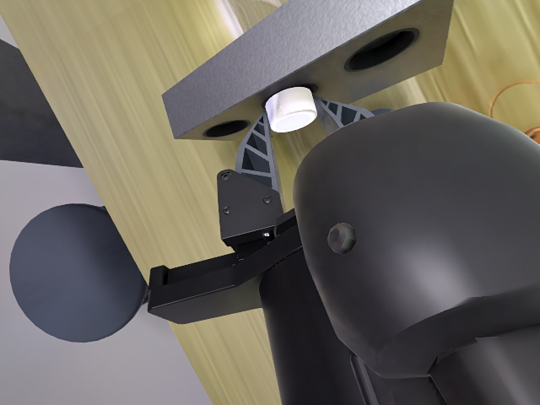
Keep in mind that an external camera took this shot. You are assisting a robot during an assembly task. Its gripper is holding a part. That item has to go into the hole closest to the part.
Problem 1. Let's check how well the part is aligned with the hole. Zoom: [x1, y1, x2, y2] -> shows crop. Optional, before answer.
[250, 50, 350, 150]
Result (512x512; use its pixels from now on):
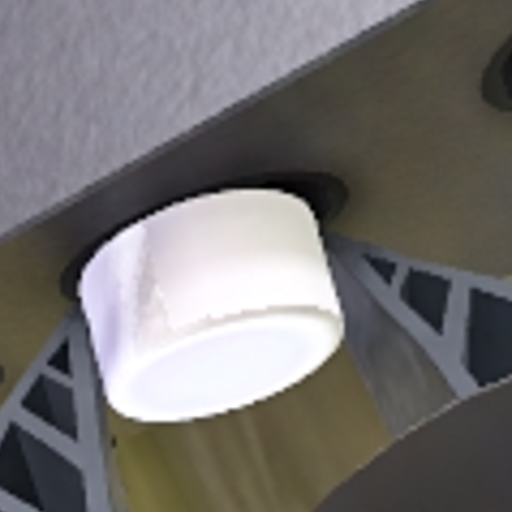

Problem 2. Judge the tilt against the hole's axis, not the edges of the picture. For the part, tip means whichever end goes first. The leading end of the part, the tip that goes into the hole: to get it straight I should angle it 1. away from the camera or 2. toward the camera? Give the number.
2

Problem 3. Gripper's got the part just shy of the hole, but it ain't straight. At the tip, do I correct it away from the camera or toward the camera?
Toward

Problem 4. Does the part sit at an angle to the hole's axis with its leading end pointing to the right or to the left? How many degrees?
0 deg

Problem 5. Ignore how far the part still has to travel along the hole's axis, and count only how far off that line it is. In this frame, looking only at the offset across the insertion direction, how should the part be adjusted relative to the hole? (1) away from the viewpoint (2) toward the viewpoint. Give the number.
1

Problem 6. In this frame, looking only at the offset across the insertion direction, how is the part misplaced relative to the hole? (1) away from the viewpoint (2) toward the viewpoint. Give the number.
2

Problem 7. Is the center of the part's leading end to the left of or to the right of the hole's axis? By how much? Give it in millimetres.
Left, 1.1 mm

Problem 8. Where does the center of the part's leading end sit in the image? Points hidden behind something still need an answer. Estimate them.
x=195, y=255

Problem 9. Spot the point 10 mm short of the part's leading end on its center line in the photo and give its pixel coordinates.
x=217, y=337

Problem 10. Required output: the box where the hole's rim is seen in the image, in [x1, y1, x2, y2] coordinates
[75, 179, 331, 301]

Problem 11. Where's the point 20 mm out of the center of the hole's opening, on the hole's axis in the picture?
x=248, y=412

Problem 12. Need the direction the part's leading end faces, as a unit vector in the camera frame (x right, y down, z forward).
[-0.24, -0.97, 0.09]

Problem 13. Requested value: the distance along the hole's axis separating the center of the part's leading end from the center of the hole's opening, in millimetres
1.9 mm

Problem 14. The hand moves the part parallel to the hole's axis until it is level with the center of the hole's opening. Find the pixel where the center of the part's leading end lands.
x=190, y=239

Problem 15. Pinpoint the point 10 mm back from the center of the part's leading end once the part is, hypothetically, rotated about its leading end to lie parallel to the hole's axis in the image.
x=218, y=341
